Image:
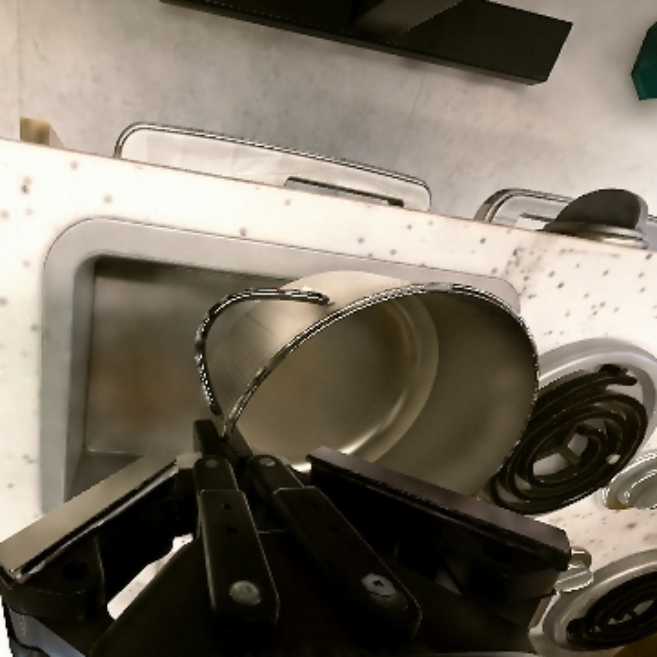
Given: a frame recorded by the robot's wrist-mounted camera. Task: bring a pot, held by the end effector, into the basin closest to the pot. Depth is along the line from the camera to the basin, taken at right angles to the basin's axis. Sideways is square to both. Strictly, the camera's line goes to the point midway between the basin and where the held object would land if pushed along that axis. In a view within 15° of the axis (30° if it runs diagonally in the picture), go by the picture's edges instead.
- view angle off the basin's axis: 36°
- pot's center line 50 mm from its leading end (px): (358, 436)
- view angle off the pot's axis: 37°
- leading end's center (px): (305, 385)
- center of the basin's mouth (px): (265, 424)
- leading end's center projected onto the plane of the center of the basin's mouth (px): (296, 376)

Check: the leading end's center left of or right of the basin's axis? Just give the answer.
right

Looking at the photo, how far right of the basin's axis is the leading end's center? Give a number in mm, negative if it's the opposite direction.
30

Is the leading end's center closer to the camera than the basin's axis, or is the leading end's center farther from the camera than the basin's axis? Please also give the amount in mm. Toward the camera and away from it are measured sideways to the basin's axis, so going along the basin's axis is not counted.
closer, 12 mm

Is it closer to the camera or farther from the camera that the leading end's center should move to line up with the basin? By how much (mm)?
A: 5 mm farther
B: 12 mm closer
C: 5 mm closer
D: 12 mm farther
D
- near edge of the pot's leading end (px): (249, 315)
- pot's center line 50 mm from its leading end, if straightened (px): (357, 433)

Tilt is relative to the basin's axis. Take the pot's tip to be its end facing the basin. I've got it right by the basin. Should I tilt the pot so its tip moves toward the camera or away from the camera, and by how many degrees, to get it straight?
Tip away from the camera, 2°

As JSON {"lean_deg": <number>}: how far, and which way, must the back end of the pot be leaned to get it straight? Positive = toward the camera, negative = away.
{"lean_deg": 2}
